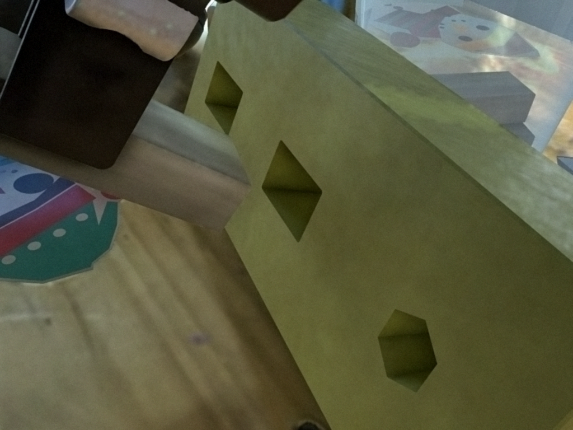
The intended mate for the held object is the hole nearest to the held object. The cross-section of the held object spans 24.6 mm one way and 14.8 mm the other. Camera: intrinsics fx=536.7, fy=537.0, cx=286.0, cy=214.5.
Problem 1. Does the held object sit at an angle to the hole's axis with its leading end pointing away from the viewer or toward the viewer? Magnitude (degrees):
Away, 1.1°
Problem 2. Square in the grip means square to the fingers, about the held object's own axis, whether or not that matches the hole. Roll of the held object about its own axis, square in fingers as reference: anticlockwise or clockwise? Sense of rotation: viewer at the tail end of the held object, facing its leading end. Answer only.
Anticlockwise
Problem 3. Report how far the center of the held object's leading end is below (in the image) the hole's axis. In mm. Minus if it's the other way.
-0.1
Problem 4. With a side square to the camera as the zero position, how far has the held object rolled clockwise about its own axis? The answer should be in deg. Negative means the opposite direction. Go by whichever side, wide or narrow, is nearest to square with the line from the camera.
25.0
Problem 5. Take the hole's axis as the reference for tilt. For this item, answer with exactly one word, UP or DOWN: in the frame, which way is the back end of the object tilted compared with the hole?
UP
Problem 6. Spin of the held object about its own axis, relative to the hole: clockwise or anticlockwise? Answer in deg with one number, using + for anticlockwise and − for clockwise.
-1.4
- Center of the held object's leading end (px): [226, 182]
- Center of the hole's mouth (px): [289, 189]
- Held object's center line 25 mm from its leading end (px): [133, 143]
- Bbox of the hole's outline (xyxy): [261, 139, 322, 243]
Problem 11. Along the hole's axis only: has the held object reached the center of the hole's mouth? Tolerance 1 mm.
No
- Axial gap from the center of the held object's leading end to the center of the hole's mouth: 18.7 mm
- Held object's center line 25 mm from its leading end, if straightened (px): [125, 173]
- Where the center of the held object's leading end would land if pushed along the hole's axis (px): [289, 188]
